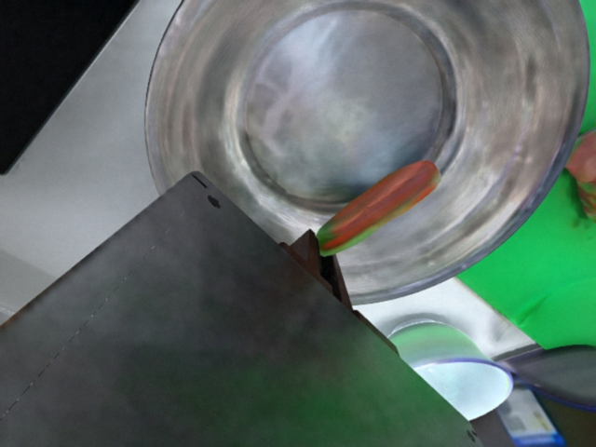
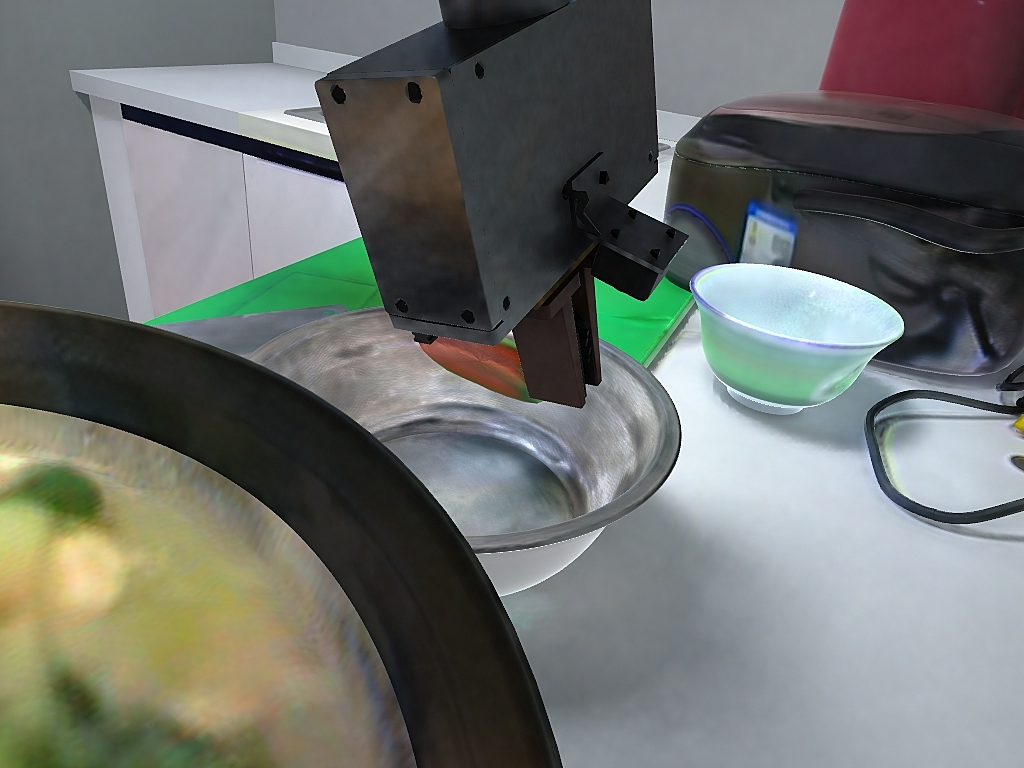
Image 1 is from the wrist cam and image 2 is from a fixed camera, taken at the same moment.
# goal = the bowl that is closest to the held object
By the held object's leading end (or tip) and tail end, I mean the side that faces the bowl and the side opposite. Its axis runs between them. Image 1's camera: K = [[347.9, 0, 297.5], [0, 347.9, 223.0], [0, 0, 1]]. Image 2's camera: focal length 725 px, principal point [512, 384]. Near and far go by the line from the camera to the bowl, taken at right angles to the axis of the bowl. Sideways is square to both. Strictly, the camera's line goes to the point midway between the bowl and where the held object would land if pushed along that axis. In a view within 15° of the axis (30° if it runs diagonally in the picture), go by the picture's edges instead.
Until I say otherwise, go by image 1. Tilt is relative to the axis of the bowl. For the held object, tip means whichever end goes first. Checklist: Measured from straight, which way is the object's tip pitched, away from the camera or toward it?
The tip is pitched 4° toward the camera.
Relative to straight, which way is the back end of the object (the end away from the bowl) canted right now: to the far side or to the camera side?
Far side
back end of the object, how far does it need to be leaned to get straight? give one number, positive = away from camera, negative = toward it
-4°
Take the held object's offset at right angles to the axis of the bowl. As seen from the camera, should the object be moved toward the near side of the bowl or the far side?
near
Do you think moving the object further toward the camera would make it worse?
No
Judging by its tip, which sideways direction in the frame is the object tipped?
Right
